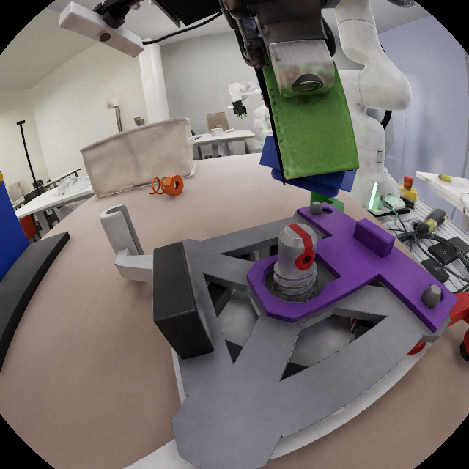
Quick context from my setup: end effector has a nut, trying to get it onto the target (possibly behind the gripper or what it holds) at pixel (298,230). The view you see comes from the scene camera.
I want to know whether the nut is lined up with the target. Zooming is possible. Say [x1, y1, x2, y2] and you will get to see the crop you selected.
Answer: [250, 170, 360, 280]
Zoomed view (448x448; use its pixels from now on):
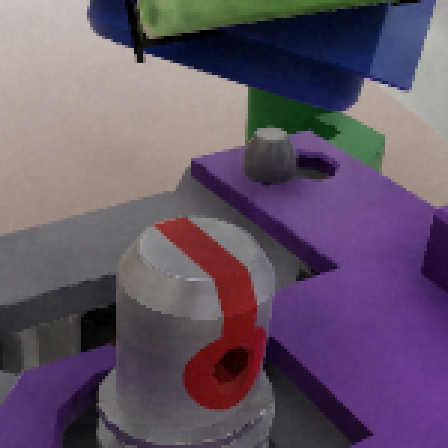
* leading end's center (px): (218, 68)
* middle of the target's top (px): (198, 245)
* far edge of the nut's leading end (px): (209, 59)
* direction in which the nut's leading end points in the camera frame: [-0.22, 0.91, 0.36]
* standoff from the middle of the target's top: 15 mm
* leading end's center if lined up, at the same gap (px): (204, 97)
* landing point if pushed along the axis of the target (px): (213, 207)
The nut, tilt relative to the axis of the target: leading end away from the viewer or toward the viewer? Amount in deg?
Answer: toward, 16.0°
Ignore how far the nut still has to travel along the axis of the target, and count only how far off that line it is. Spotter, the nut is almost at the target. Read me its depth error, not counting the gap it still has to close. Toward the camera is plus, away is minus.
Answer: -8 mm
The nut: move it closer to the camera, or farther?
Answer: Closer
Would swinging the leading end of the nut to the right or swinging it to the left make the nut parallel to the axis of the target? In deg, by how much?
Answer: right, 14.7°
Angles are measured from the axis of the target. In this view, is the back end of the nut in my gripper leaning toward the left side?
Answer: No
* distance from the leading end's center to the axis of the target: 8 mm
